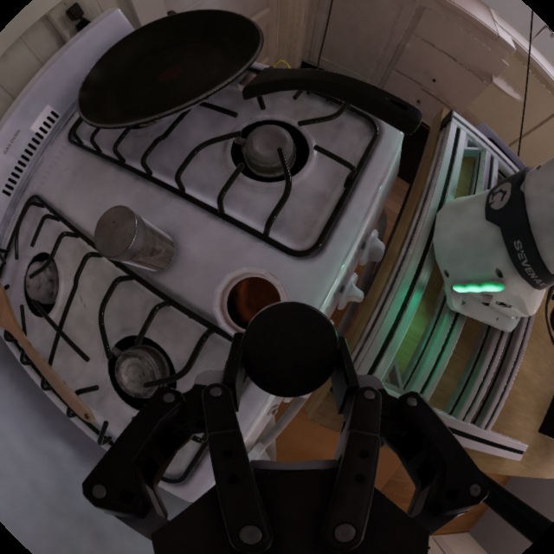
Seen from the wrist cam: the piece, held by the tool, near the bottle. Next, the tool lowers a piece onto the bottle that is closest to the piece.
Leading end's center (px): (288, 345)
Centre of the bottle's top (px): (249, 304)
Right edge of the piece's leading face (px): (331, 343)
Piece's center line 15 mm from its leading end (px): (290, 350)
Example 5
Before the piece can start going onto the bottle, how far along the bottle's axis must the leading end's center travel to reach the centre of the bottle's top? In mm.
Hard to tell when looking along the axis: about 3 to 19 mm. A look from the side would settle it.
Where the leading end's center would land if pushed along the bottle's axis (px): (287, 343)
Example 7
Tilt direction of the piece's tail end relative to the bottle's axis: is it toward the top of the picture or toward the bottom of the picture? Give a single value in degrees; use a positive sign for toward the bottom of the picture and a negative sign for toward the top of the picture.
1
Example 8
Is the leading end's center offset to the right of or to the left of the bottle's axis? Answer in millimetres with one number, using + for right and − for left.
22.1
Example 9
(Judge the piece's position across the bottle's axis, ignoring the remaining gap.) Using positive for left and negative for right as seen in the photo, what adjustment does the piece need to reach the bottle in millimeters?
+22.1 mm
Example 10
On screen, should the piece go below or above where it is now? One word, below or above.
above
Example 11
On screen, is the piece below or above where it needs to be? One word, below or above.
below
